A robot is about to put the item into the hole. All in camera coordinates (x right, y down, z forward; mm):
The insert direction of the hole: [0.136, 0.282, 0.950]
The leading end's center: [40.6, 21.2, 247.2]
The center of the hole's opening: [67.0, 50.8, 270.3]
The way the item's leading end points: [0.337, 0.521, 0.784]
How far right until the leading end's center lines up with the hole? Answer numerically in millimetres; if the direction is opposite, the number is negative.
+22.0
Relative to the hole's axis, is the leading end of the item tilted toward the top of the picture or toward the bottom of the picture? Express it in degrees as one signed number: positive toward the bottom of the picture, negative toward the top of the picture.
+16
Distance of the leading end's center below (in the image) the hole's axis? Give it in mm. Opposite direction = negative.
-21.8
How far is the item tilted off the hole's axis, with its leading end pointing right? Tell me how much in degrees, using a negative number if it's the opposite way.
+12
